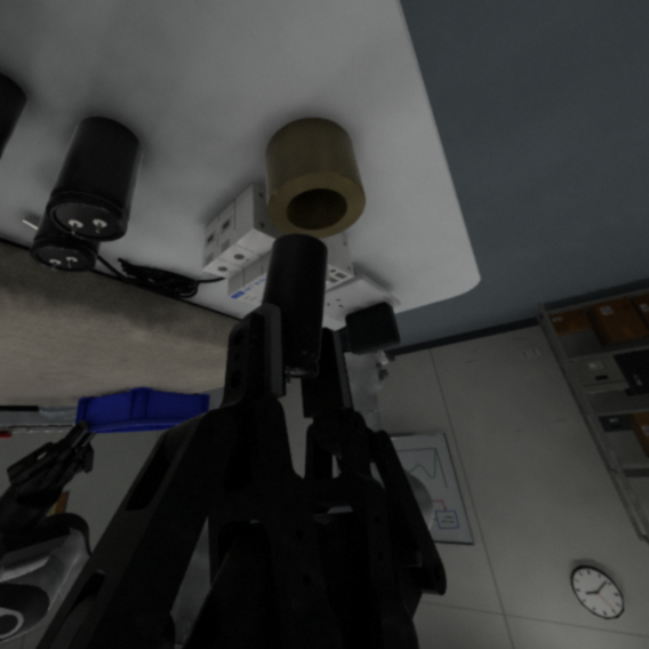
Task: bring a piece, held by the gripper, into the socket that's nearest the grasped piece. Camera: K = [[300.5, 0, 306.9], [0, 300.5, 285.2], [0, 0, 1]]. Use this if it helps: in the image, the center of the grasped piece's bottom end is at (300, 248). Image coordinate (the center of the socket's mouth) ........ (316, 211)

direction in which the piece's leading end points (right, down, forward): [0.10, -0.90, 0.42]
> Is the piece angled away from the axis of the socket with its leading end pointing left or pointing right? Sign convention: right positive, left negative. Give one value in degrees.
11
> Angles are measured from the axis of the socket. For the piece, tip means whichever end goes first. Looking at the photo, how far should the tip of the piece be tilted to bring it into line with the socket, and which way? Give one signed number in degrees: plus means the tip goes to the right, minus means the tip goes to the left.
-11°
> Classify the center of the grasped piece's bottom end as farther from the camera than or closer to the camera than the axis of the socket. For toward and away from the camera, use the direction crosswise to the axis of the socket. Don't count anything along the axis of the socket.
farther
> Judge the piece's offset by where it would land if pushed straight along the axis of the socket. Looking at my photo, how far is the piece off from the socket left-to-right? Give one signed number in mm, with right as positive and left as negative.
-11.2 mm
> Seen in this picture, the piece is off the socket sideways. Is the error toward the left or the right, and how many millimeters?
Toward the left, 11.2 mm
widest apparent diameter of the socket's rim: 61 px
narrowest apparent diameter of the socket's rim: 41 px
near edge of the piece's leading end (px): (297, 232)
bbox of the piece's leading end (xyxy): [272, 232, 328, 262]
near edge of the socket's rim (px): (315, 188)
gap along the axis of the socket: 20.3 mm
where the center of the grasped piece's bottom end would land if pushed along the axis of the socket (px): (297, 218)
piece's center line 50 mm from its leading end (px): (288, 341)
